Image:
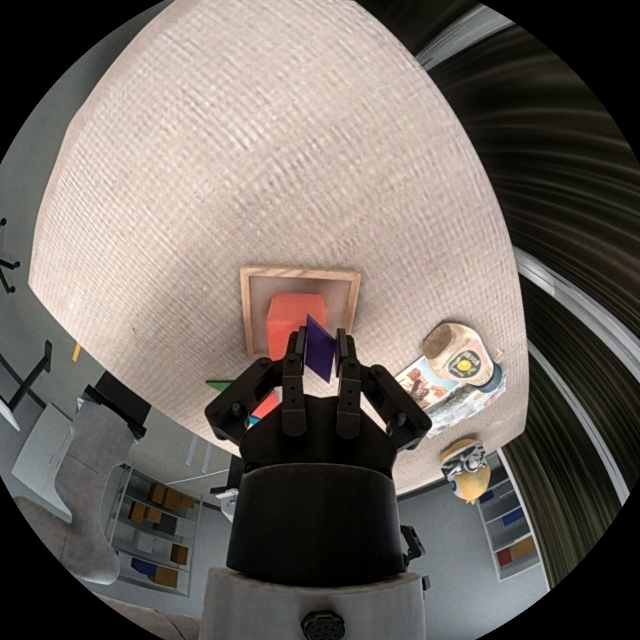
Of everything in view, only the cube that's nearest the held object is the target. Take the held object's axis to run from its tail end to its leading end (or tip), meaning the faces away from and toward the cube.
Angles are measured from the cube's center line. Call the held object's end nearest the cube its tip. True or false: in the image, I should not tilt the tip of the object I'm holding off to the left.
False
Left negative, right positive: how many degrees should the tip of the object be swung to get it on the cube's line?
-3°
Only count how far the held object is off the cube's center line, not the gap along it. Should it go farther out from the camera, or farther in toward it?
Farther out from the camera, 3.8 mm.
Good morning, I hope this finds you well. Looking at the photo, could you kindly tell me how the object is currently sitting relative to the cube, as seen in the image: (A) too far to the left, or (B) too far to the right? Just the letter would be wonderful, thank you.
B
